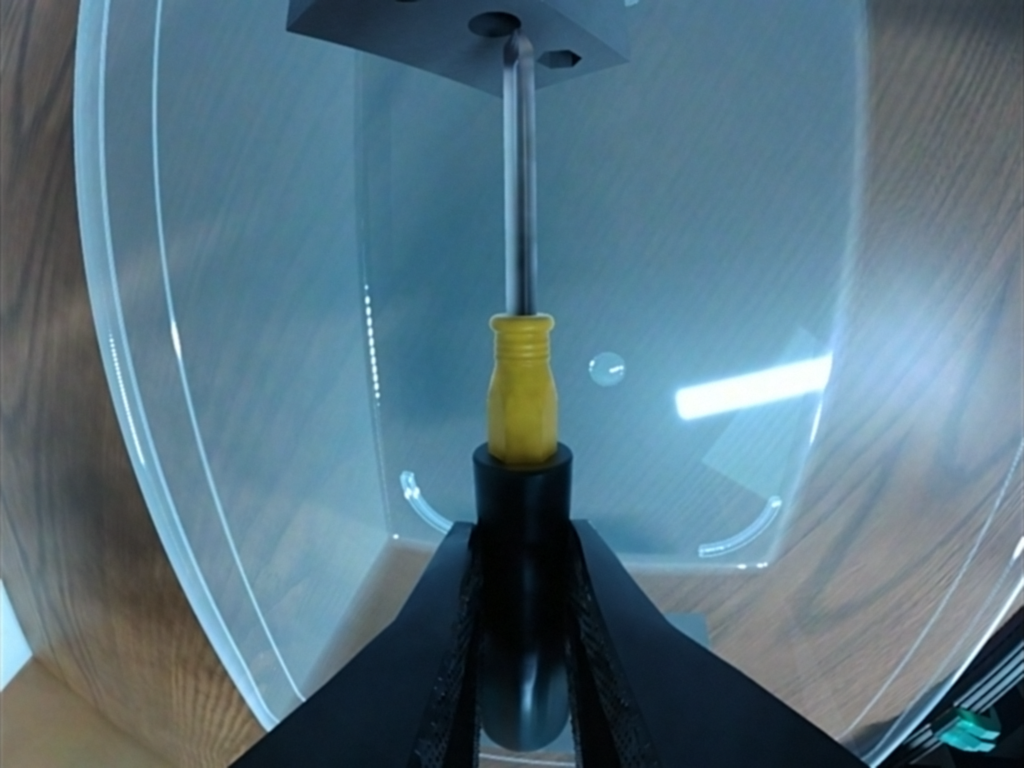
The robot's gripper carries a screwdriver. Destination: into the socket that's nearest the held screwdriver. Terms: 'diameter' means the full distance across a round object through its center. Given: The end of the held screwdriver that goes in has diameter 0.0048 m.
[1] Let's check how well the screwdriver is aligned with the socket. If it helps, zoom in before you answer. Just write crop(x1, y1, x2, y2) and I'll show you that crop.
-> crop(430, 0, 660, 230)
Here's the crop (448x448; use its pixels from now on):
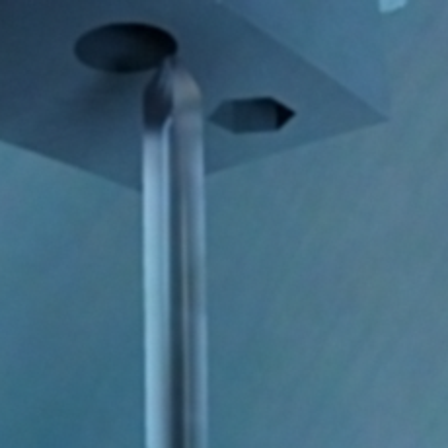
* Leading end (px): (171, 56)
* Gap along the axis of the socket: 3.0 mm
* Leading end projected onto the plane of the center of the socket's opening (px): (170, 28)
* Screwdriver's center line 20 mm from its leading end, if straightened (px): (178, 266)
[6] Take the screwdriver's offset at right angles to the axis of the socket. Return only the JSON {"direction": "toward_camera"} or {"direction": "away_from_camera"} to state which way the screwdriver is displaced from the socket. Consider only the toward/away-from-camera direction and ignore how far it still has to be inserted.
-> {"direction": "toward_camera"}
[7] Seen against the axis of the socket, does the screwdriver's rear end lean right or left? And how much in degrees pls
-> 1° left
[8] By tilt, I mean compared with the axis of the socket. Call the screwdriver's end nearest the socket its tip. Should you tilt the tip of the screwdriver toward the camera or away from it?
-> away
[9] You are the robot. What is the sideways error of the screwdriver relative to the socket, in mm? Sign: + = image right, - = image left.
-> +3.9 mm
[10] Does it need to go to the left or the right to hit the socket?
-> left
